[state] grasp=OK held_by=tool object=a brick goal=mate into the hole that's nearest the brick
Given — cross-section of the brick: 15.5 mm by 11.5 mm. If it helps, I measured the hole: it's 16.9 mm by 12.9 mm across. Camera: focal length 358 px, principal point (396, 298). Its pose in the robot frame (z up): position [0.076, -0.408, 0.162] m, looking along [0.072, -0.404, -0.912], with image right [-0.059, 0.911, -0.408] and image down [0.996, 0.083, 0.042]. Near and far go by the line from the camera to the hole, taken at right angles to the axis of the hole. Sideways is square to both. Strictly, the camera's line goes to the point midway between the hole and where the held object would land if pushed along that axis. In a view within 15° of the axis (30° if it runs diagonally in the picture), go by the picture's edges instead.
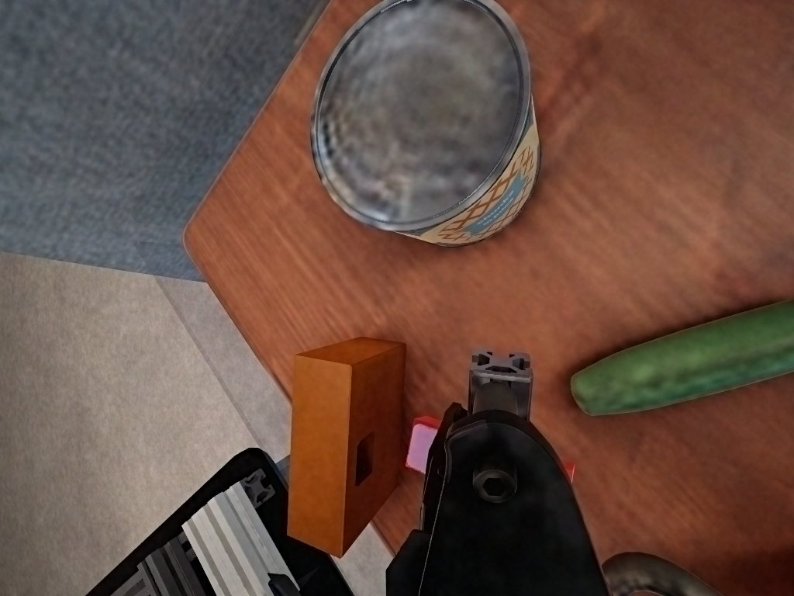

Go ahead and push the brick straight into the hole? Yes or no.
No. Tilt the brick's rear end 5 degrees toward the top of the picture and 5 degrees to the far side, pivoting on its leading end. Twist it 13 degrees counterclockwise, as seen from its rear end. Move the brick 10 mm toward the bottom of the picture and 8 mm to the far side. Then push it straight in.
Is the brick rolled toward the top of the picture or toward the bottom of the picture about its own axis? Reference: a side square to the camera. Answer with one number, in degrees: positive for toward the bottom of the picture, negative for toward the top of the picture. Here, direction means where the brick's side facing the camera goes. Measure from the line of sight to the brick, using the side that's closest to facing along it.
16
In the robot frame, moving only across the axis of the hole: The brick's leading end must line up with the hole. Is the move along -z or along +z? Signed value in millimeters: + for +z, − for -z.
-2
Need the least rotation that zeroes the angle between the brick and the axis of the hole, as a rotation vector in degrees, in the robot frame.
[-7, 0, 2]
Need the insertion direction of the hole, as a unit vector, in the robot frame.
[0.00, -1.00, 0.00]
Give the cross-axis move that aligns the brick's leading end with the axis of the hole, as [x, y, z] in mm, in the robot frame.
[12.7, 0.0, -2.2]
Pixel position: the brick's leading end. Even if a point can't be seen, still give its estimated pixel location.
(414, 440)
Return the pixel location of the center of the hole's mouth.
(365, 458)
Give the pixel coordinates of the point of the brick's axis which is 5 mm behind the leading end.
(428, 445)
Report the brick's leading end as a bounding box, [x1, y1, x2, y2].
[403, 415, 426, 465]
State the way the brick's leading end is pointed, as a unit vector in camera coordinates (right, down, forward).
[-0.85, -0.12, 0.51]
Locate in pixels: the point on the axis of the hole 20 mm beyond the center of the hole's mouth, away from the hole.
(415, 473)
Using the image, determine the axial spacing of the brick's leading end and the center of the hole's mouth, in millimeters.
20
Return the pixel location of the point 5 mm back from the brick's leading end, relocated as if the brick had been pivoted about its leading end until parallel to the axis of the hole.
(428, 443)
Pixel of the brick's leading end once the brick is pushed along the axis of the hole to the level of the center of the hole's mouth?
(364, 427)
